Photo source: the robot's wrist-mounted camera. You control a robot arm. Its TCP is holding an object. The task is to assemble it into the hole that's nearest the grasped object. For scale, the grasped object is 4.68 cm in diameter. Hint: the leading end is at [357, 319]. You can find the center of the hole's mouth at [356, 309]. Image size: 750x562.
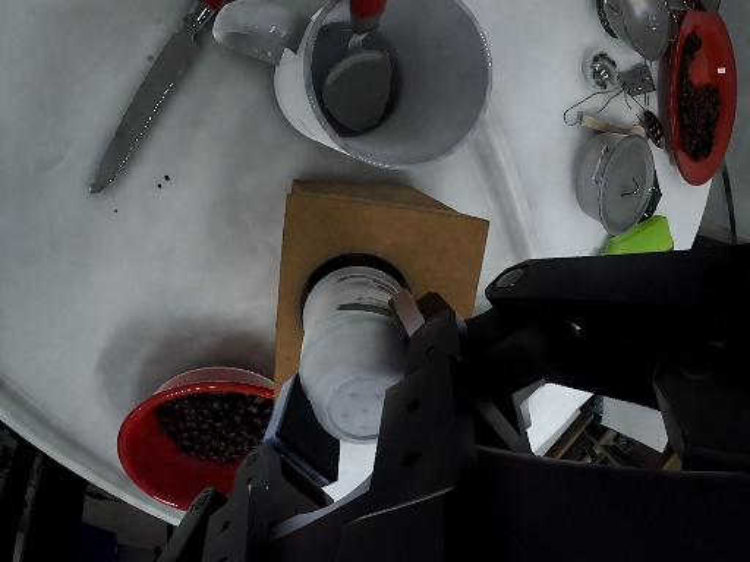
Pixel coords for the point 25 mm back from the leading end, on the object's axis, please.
[359, 341]
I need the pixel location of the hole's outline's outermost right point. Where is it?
[413, 307]
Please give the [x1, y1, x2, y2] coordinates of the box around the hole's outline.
[299, 253, 413, 360]
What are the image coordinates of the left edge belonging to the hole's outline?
[299, 311]
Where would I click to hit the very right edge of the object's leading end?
[411, 316]
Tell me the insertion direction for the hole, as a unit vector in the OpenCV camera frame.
[-0.06, -0.25, 0.97]
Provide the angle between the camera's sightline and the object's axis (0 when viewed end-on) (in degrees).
19
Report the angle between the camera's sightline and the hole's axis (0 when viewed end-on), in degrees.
19
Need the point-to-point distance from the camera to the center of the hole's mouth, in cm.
16.2 cm
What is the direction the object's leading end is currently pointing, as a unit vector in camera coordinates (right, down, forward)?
[-0.07, -0.22, 0.97]
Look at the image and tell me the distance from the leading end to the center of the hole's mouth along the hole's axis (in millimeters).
0.7
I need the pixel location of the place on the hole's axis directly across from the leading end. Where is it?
[356, 310]
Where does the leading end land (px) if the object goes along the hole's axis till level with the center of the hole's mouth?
[357, 318]
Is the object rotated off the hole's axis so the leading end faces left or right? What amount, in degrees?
1 degree left
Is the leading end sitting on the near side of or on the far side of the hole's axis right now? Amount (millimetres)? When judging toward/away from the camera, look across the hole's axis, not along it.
4.1 mm to the far side
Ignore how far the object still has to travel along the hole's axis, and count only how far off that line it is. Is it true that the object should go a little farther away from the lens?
No
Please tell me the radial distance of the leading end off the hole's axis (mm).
4.1
